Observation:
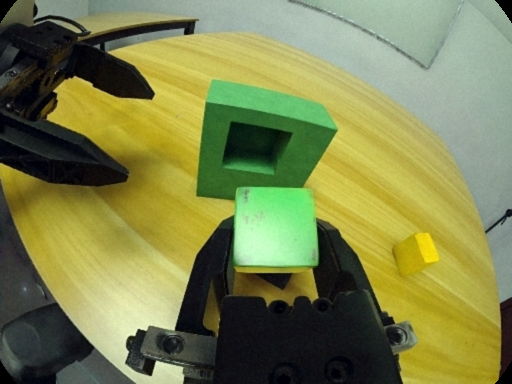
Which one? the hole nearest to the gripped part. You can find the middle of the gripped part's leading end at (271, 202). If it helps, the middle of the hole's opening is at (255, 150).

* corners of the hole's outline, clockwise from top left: (230, 120), (293, 132), (274, 174), (220, 167)
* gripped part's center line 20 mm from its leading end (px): (272, 235)
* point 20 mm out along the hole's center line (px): (257, 170)
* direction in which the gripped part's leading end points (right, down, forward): [0.02, -0.90, 0.43]
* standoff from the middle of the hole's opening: 48.0 mm
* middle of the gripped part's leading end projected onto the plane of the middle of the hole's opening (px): (264, 148)
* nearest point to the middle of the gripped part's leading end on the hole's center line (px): (260, 204)
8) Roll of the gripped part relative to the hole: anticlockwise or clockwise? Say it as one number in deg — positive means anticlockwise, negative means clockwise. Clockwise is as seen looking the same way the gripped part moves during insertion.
14
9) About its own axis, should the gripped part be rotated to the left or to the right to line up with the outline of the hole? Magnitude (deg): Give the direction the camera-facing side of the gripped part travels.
14 deg right
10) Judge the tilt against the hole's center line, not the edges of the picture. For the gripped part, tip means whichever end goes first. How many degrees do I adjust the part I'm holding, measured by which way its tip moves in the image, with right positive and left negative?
-6°
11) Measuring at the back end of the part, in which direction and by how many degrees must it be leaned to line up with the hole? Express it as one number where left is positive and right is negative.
-6°
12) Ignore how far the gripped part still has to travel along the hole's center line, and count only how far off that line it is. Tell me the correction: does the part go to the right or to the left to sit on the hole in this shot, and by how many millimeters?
To the left, 6.9 millimeters
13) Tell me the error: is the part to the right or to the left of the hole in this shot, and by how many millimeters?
To the right, 6.9 millimeters
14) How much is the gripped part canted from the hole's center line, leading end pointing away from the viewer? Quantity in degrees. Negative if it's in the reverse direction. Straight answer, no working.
-12
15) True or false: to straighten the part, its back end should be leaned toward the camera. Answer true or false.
true
